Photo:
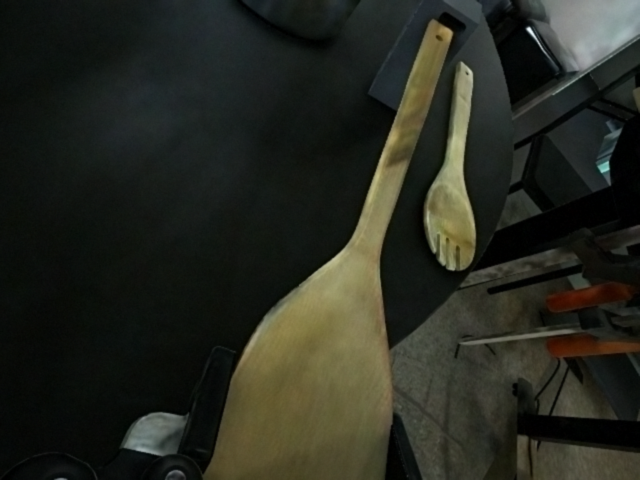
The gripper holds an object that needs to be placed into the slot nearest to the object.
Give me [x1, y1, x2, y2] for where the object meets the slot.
[390, 0, 490, 100]
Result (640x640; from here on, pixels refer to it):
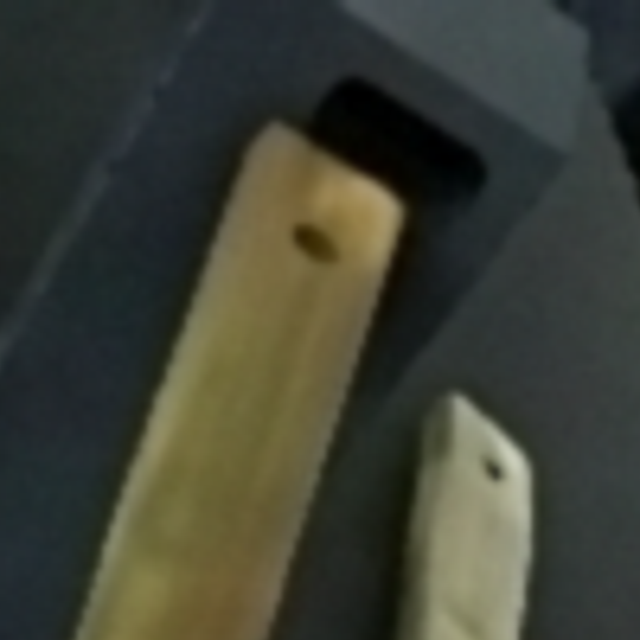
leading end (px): (325, 183)
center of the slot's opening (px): (393, 158)
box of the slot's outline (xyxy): [304, 78, 485, 235]
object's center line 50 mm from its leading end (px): (243, 424)
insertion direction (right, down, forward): [0.32, -0.77, 0.56]
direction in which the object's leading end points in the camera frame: [0.34, -0.79, 0.50]
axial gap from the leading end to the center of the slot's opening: 3.9 mm
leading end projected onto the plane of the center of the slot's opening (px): (329, 168)
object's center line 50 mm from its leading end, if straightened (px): (262, 395)

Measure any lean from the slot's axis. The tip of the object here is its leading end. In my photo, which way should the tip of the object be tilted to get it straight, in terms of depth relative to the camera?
Away from the camera

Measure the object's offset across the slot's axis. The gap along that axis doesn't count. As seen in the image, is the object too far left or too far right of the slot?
Too far left

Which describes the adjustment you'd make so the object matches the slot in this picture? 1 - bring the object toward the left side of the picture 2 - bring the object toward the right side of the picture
2

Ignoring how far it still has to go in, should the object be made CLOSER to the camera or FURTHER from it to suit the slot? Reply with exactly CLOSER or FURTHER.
CLOSER

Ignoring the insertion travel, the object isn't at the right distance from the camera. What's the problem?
It's too far from the camera.
